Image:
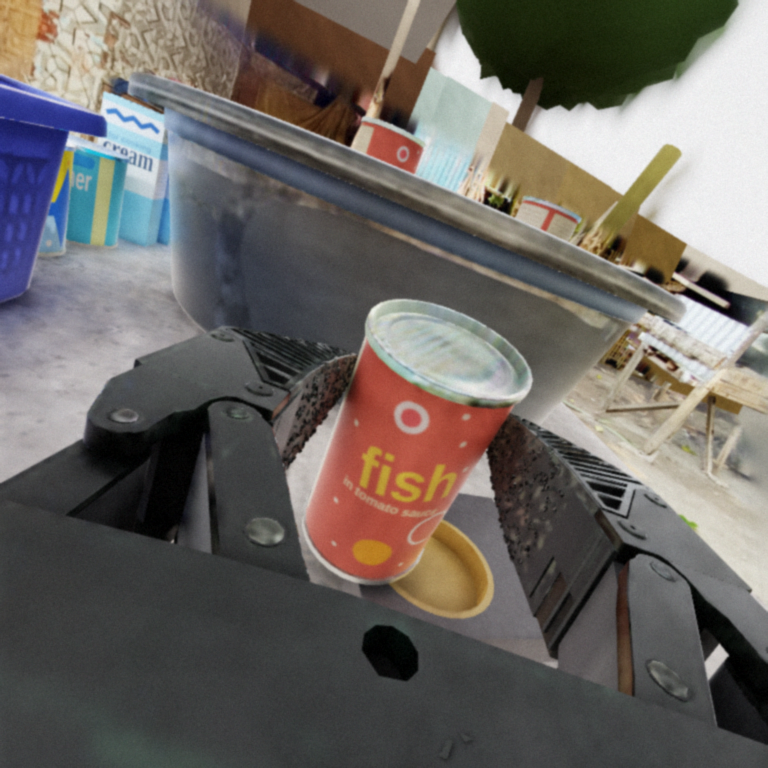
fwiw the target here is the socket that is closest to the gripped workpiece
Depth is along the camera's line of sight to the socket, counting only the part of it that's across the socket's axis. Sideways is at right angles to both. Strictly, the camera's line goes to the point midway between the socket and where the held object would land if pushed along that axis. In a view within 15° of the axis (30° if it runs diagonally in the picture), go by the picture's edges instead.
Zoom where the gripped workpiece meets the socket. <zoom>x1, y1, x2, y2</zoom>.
<zoom>80, 260, 540, 720</zoom>
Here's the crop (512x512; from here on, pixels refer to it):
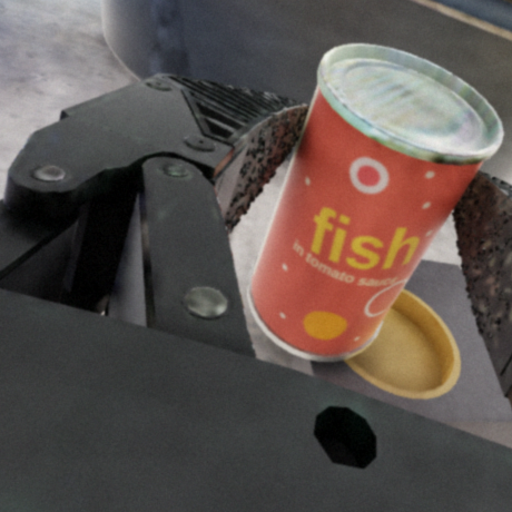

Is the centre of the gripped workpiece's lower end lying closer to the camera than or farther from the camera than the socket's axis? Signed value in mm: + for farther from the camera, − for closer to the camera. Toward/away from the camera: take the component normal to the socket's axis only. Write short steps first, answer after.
Bottom at [316, 294], socket at [390, 329]
Gap along the axis ≈ 6.8 mm
Pushed straight in, it lands at [310, 307]
Its miss has a component of 22.3 px closer to the camera
Scale that way ≈ 1.77 px/mm
Offset = 22.3 / 1.77 = 12.6 mm
So: -12.6

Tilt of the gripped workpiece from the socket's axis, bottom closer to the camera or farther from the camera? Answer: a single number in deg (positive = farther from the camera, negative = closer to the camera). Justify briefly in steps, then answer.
If it were straight, the gripped workpiece would be seen about 52° from end-on
It's seen about 40° from end-on
Its back end leans 52 - 40 = 12° closer to the camera, so its bottom points farther from the camera
So: 12

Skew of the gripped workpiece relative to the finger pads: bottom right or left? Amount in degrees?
0 deg
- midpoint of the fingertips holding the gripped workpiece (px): [377, 151]
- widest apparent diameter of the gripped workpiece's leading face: 142 px
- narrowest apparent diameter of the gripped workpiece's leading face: 114 px
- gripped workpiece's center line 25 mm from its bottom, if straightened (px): [341, 239]
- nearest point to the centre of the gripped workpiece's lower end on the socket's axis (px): [398, 316]
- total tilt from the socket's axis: 12 deg
